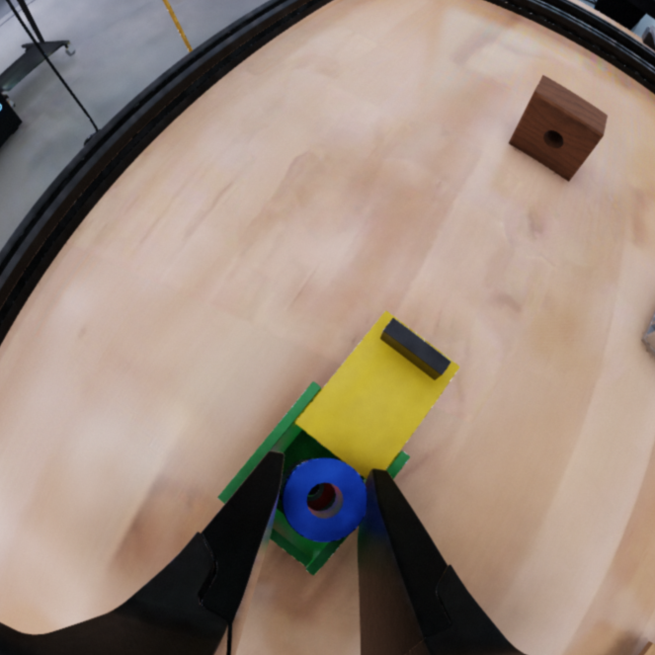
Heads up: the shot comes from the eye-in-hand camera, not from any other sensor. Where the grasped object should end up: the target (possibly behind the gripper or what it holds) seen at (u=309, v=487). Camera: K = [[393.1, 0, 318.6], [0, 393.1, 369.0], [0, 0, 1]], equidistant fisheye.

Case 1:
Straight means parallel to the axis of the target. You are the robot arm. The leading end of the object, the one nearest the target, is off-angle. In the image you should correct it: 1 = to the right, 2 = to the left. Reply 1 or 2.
1
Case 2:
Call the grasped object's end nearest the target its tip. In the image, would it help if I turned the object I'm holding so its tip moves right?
Yes
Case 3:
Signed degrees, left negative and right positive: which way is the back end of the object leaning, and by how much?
+6°
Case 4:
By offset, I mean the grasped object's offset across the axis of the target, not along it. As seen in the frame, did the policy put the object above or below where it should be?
Below
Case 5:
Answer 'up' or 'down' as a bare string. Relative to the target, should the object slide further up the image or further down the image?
up
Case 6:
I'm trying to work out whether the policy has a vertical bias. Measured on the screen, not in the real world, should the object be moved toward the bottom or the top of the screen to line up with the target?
Top
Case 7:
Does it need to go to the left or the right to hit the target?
left
